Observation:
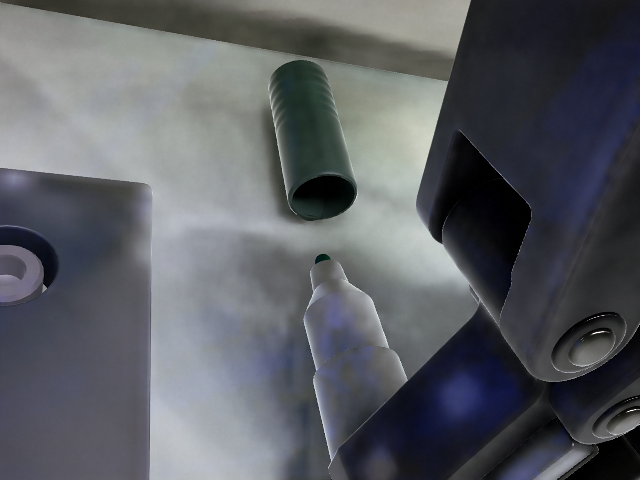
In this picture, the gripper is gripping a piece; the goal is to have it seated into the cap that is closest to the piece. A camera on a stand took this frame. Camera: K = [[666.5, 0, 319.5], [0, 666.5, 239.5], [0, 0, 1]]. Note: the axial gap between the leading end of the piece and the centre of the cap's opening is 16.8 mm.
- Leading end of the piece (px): [321, 256]
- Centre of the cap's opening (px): [323, 197]
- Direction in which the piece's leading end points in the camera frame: [-0.22, -0.72, 0.66]
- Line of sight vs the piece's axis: 50°
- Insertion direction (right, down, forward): [-0.16, -0.78, 0.60]
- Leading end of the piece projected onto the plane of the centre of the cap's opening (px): [309, 200]
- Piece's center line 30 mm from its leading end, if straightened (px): [346, 378]
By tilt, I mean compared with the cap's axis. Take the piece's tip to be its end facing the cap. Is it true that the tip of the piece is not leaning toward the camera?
Yes
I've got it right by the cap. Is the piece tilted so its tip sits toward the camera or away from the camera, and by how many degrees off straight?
Tip away from the camera, 4°
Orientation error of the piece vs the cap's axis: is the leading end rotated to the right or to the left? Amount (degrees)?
Left, 4°
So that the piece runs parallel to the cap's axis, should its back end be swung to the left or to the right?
Left
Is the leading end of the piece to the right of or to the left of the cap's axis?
Left
